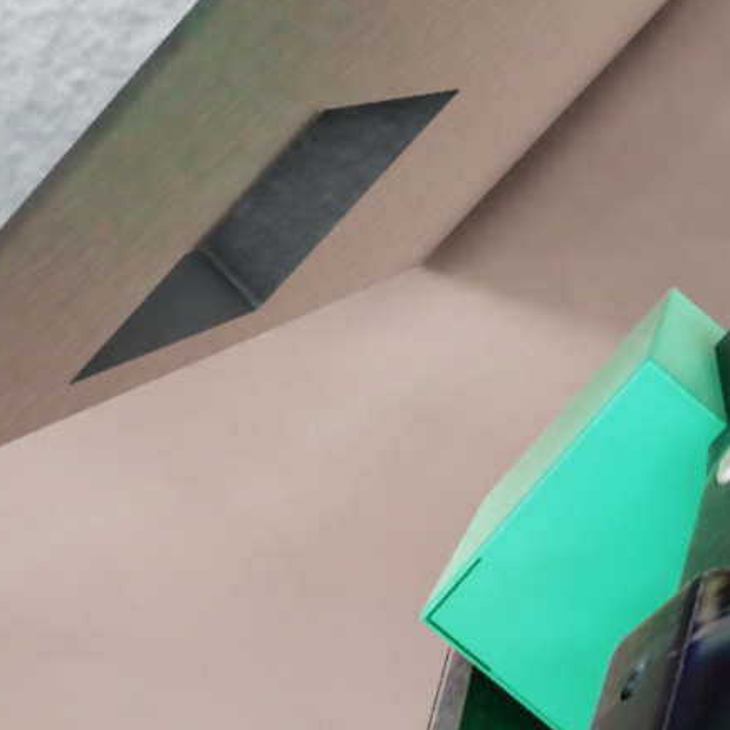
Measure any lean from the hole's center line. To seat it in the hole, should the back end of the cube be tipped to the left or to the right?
left
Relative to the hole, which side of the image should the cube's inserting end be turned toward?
Right
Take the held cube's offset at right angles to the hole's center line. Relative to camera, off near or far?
Far
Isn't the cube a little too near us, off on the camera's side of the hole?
No
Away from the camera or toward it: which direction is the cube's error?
Away from the camera.
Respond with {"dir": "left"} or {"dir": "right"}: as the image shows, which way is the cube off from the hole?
{"dir": "right"}
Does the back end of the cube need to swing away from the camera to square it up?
No
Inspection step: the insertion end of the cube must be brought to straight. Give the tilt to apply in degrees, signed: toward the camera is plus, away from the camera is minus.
-6.1°
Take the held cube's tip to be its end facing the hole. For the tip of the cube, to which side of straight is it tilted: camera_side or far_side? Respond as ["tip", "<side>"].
["tip", "camera_side"]
